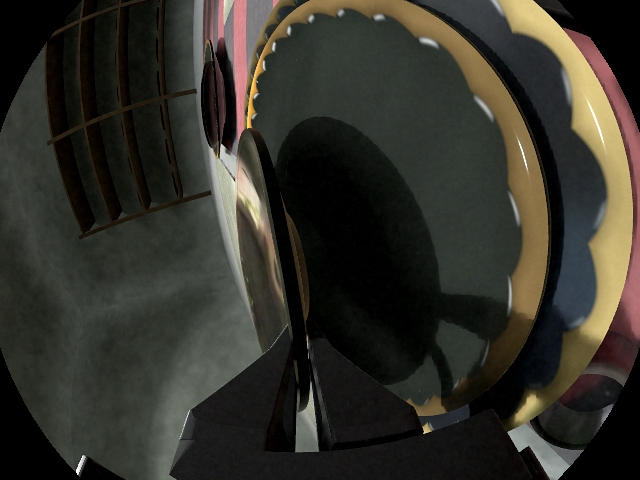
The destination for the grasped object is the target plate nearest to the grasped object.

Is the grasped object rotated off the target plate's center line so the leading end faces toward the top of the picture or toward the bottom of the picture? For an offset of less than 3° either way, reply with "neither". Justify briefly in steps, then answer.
Leading end at x=287, y=267
30 mm back along its center line: x=251, y=273
If it were straight, that would be at x=253, y=279
The difference has a component of 6.1 px toward the top of the picture
At about 1.26 px/mm, that's 6.1 / 1.26 = 4.8 mm
Its rear end leans asin(4.8 / 30) = 9° that way, so its leading end points toward the bottom of the picture
=> down

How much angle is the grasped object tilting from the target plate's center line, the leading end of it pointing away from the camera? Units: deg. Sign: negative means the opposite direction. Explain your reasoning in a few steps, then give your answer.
If it were straight, the grasped object would be seen about 75° from end-on
It's seen about 76° from end-on
Its rear end leans 76 - 75 = 1° further from the camera, so its leading end points nearer to the camera
=> -1

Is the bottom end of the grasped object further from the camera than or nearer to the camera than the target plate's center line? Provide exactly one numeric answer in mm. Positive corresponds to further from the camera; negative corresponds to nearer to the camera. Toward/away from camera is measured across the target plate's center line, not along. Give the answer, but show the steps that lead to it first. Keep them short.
Leading end at x=287, y=267, target plate at x=303, y=228
Gap along the axis ≈ 13.6 mm
Pushed straight in, it lands at x=302, y=262
Its miss has a component of 11.8 px further from the camera
Scale that way ≈ 0.44 px/mm
Offset = 11.8 / 0.44 = 26.8 mm
=> +26.8

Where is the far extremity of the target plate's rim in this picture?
x=267, y=248

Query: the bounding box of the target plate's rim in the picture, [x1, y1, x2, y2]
[249, 5, 519, 405]

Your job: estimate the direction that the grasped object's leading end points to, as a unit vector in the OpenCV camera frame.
[0.91, -0.13, 0.40]

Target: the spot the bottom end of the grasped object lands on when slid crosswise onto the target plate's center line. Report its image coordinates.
x=286, y=233
